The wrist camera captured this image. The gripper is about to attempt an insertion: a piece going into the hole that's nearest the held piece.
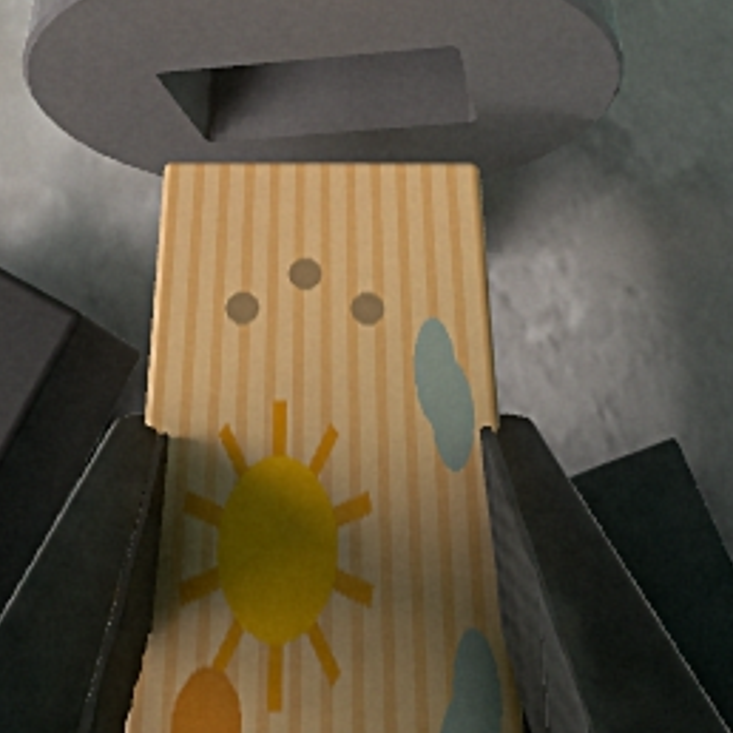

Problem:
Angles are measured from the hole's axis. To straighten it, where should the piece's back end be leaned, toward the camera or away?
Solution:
It should be leaned toward the camera.
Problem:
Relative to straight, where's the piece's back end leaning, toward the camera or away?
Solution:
It's leaning away from the camera.
